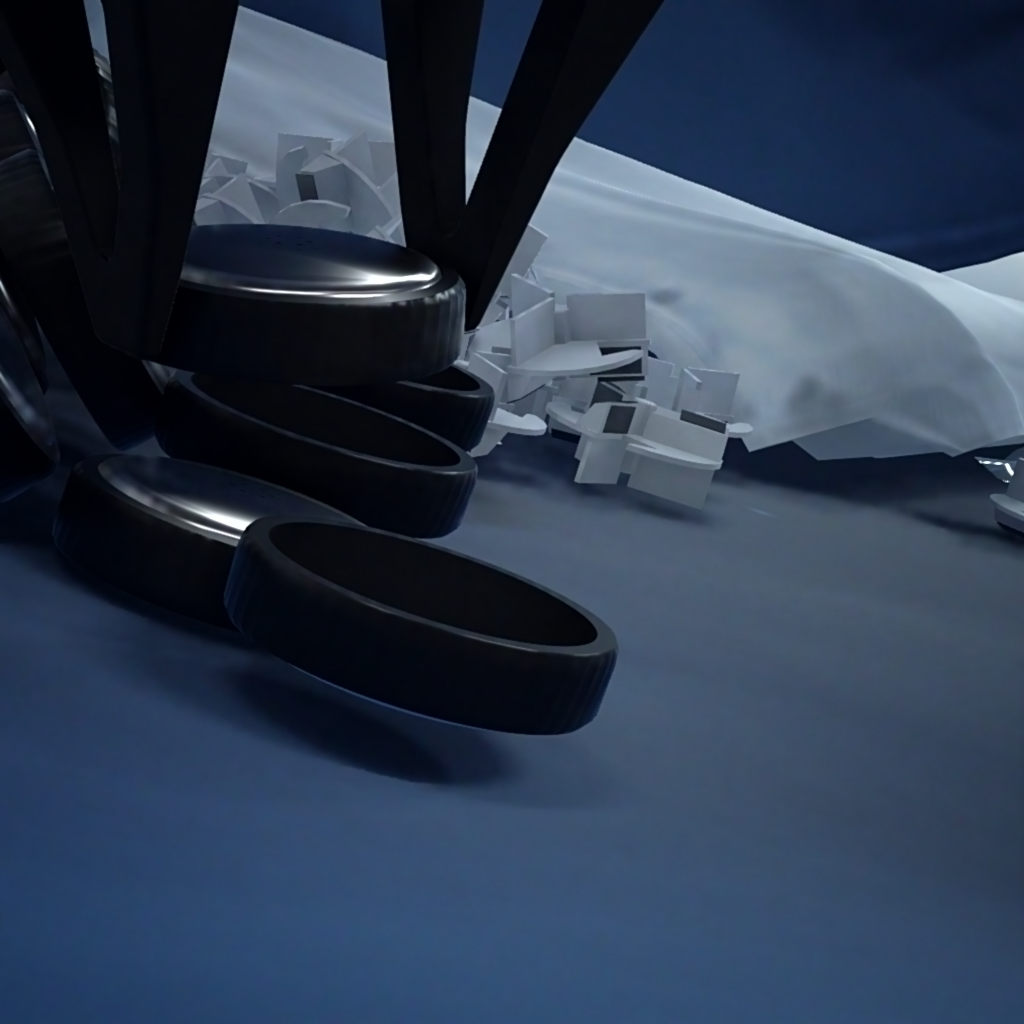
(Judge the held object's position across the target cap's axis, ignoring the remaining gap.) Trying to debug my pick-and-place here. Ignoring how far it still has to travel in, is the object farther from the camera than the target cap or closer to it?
Farther

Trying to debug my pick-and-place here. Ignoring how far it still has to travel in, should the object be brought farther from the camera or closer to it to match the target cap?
Closer

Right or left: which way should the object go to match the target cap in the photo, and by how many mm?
Right, 2.5 mm

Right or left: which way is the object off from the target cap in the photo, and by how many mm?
Left, 2.5 mm

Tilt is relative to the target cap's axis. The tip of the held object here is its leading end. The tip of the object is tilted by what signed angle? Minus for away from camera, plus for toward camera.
-5.6°

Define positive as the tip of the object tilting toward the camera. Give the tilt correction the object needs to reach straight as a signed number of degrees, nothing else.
5.6

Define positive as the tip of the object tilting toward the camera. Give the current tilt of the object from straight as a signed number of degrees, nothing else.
-5.6

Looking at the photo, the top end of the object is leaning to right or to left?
left

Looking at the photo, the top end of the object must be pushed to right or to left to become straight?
right
